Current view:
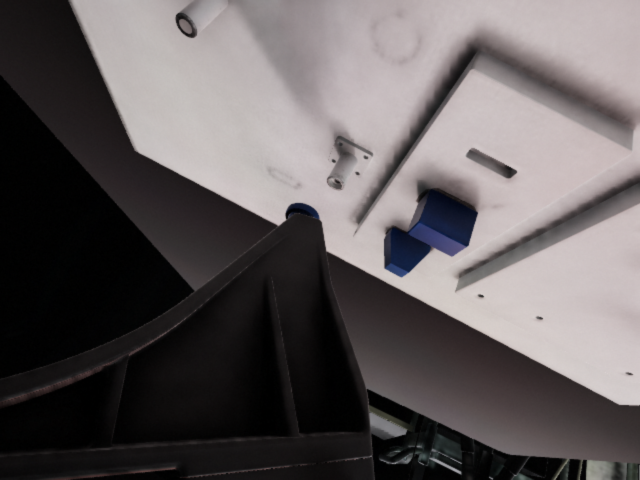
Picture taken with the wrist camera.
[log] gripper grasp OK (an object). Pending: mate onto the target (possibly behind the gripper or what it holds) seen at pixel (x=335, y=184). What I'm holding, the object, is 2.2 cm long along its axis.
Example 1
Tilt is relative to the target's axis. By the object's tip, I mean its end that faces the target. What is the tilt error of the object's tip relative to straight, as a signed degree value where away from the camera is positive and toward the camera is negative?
+10°
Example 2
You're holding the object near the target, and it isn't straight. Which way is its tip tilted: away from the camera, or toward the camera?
away
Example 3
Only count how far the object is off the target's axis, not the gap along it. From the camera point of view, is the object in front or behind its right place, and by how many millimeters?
Behind, 6.1 mm
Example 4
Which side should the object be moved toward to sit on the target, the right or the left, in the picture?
right
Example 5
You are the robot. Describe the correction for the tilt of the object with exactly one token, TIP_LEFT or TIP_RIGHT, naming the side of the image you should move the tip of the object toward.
TIP_RIGHT
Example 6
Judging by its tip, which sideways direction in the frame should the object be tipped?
Right
